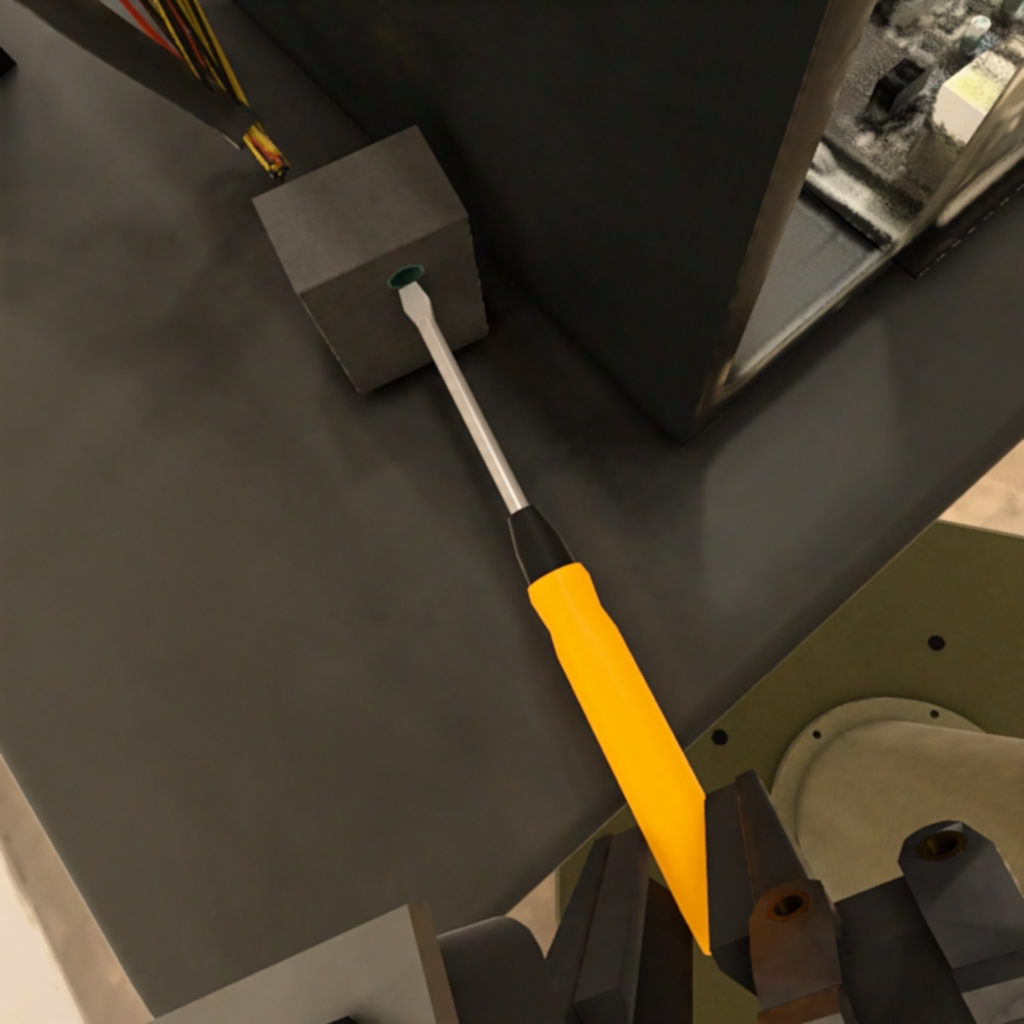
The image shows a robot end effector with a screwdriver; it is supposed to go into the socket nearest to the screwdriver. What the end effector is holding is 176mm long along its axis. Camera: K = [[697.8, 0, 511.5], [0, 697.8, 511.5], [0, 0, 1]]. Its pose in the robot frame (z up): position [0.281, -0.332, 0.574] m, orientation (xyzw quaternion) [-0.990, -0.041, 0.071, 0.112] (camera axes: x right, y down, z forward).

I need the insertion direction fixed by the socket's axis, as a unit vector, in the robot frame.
[-0.54, 0.84, 0.00]

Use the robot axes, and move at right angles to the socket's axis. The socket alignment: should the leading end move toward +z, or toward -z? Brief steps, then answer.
Move to the right ≈ 0.9 mm, along [0.84, 0.54, 0.01]
Move further from the camera ≈ -1.6 mm, along [0.01, 0.01, -1.00]
z: 0.9 × 0.01 + -1.6 × -1.0 = 1.6 mm
=> +z

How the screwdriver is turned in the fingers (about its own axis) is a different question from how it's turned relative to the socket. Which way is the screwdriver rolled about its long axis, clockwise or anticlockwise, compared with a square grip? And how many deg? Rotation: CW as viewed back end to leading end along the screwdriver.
11 degrees clockwise

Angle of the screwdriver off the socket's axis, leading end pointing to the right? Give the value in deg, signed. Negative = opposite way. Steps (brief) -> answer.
Leading end at (407, 286)
50 mm back along its center line: (483, 435)
If it were straight, that would be at (486, 436)
The difference has a component of 2.9 px to the left
At about 3.9 px/mm, that's 2.9 / 3.9 = 0.7 mm
Its back end leans asin(0.7 / 50) = 1° that way, so its leading end points to the right
=> 1

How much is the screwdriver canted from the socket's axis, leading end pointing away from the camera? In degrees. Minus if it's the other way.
2

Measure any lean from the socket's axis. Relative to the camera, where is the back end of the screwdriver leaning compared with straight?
Toward the camera

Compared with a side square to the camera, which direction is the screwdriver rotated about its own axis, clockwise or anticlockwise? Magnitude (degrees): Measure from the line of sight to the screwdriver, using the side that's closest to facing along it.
2 degrees anticlockwise

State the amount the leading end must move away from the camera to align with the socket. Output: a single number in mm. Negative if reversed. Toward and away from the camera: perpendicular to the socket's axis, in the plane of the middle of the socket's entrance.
-1.6
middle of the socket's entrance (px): (406, 276)
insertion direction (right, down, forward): [-0.45, -0.86, 0.26]
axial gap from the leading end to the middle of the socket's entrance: 2.0 mm
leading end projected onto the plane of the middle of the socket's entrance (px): (404, 281)
